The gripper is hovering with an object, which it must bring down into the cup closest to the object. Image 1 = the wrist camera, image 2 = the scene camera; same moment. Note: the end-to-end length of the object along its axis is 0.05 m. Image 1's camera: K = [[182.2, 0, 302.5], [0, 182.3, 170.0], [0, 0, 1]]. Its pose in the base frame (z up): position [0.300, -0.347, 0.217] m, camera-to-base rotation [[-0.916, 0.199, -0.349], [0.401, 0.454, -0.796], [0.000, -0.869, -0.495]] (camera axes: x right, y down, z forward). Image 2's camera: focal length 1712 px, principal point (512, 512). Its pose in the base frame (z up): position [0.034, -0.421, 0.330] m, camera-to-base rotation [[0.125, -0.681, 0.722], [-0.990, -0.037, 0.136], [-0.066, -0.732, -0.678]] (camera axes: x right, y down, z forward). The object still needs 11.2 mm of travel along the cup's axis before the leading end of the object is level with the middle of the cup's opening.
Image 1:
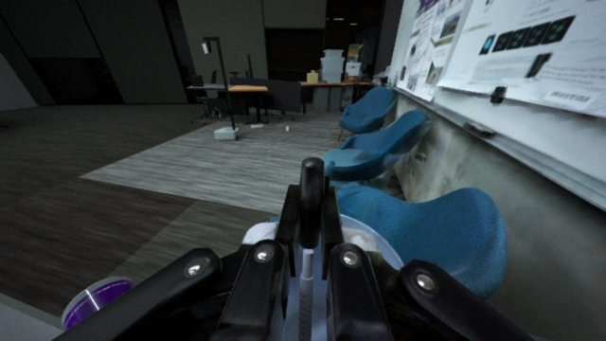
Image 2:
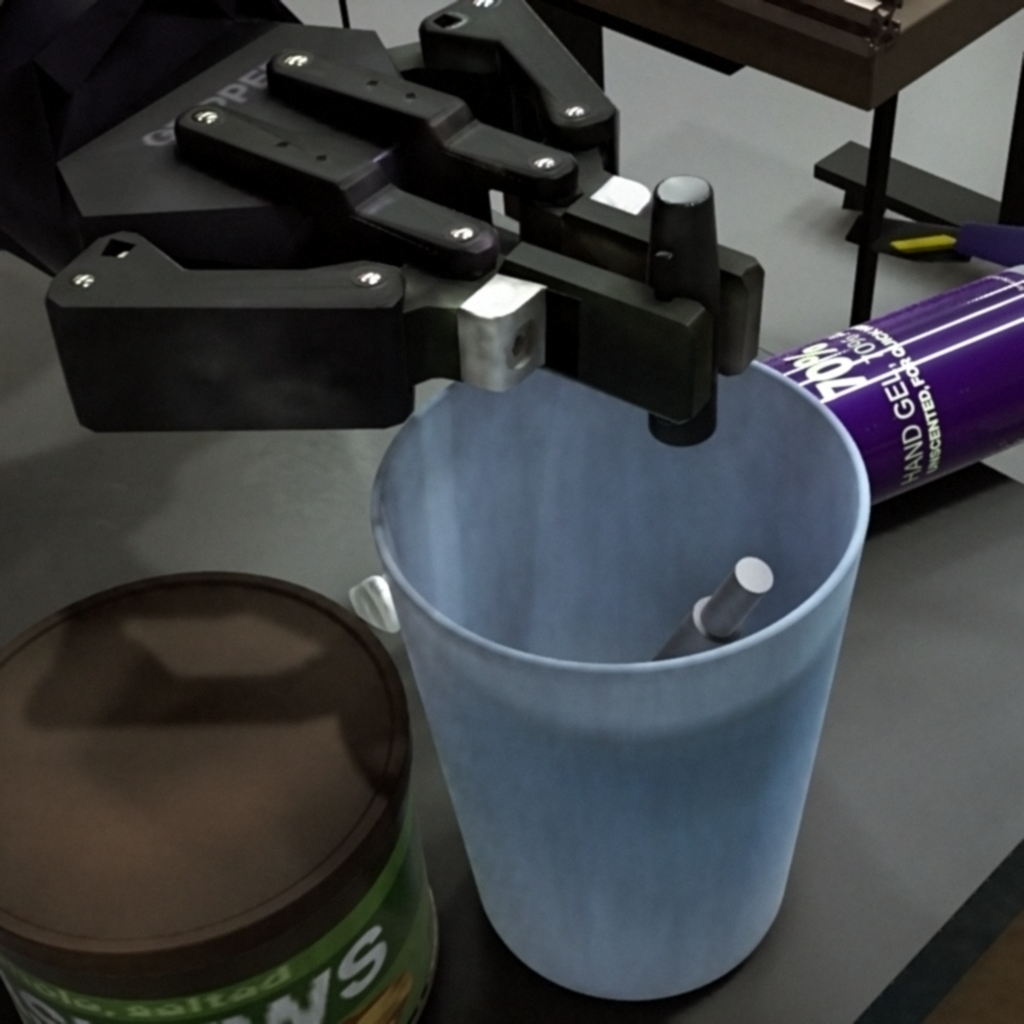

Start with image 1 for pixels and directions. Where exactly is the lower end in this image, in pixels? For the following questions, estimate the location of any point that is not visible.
(309, 240)
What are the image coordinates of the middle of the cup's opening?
(324, 267)
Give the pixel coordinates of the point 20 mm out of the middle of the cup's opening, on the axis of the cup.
(326, 243)
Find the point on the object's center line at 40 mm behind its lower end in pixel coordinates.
(312, 180)
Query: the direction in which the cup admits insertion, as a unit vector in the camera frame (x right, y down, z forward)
[0.00, 0.87, 0.50]
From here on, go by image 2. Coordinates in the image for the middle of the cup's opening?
(617, 485)
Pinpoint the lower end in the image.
(682, 425)
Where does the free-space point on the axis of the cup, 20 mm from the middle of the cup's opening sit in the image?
(614, 400)
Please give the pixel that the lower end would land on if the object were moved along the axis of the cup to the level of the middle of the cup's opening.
(682, 472)
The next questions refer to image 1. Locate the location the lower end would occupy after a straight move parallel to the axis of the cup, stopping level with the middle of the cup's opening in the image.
(308, 252)
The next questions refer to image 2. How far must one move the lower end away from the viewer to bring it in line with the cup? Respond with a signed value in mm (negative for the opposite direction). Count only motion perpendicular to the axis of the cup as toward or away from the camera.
-3.2
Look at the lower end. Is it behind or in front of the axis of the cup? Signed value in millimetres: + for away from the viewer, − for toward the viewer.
3.2
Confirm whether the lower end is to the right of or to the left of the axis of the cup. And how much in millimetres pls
Right, 11.9 mm
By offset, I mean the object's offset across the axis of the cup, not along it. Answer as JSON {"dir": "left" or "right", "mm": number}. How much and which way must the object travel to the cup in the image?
{"dir": "left", "mm": 11.9}
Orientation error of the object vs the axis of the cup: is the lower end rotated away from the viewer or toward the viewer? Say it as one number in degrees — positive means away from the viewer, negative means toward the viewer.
1
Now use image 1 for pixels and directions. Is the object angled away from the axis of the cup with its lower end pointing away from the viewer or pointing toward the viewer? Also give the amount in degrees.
Toward, 1°
